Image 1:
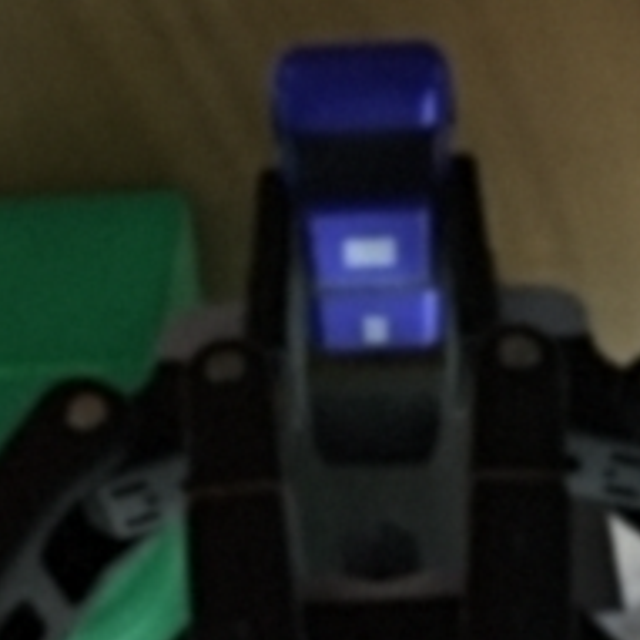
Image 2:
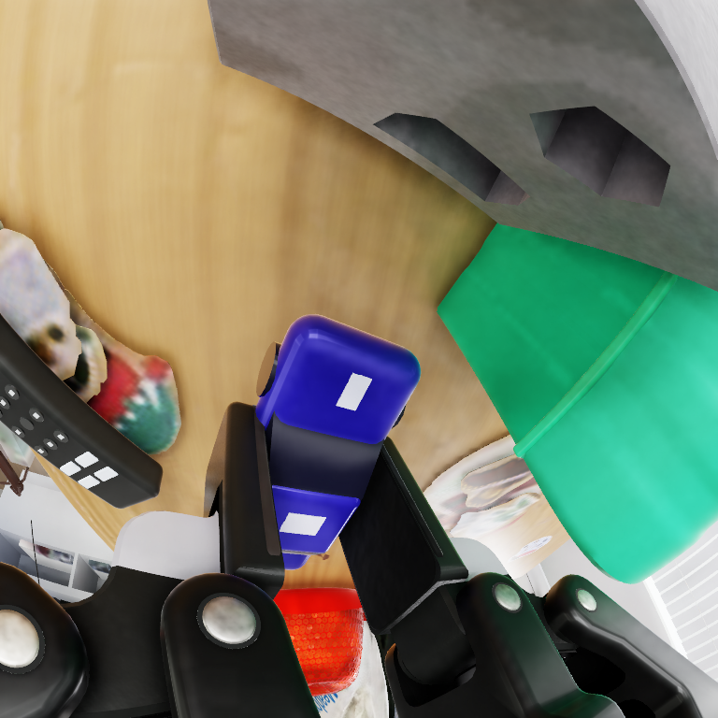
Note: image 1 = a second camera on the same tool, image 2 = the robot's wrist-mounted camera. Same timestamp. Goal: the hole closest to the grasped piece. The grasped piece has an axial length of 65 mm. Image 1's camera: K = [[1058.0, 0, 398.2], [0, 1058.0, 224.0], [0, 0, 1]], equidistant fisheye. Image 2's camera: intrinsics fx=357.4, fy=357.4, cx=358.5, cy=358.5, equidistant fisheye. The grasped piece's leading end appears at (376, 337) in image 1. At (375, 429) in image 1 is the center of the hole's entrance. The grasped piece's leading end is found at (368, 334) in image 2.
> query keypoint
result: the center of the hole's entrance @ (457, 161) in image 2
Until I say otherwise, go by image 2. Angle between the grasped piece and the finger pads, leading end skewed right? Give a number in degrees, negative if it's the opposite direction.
+0.2
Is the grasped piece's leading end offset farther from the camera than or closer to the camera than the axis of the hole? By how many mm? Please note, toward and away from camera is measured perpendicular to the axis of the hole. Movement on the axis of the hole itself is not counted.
3 mm closer
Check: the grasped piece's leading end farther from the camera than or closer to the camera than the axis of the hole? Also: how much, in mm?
3 mm closer
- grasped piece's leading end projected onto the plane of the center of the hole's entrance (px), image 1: (379, 439)
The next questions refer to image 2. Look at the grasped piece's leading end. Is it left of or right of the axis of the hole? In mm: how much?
0 mm
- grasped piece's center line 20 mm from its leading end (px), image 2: (321, 426)
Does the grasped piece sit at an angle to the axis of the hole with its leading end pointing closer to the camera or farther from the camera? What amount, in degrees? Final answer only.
0.7° closer
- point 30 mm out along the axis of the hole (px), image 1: (372, 341)
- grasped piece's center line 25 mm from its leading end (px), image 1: (371, 243)
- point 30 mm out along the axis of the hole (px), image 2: (379, 306)
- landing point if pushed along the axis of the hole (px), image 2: (462, 157)
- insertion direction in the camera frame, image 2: [0.46, -0.85, -0.27]
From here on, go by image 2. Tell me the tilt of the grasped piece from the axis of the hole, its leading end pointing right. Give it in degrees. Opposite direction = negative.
-1.2
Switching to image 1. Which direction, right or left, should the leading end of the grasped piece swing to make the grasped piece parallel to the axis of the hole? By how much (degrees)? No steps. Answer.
1.4° left
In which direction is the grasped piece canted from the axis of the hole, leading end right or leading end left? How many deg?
1.4° right
